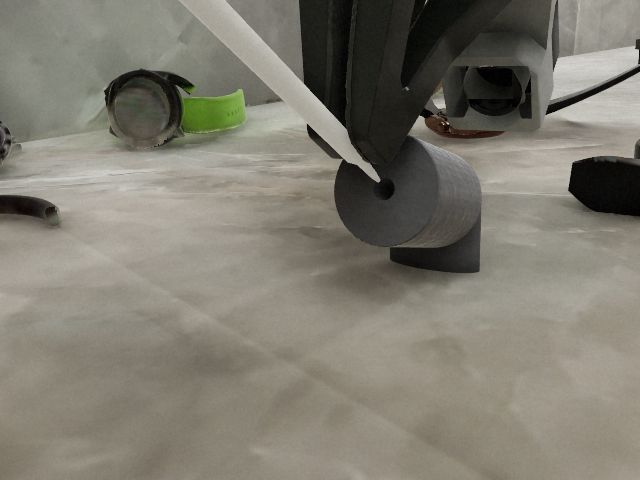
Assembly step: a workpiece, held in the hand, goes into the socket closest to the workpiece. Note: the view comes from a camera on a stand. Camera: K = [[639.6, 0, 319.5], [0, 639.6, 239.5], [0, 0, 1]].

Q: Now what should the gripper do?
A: Swing the workpiece's rear end 16° down in the image, pivoting on its leading end. Shift the workpiece 1.6 mm down in the image. Then push it straight in.
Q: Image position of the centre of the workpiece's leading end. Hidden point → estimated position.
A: (378, 180)
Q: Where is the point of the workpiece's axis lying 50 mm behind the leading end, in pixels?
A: (266, 67)
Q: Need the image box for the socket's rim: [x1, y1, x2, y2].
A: [373, 177, 394, 200]
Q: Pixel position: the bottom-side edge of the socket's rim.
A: (381, 200)
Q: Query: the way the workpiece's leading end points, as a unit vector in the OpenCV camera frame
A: [0.44, 0.29, 0.85]
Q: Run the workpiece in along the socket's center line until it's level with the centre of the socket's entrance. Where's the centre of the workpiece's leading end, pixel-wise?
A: (383, 181)
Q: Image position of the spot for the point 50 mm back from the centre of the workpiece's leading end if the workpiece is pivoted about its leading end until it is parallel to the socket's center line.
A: (247, 151)
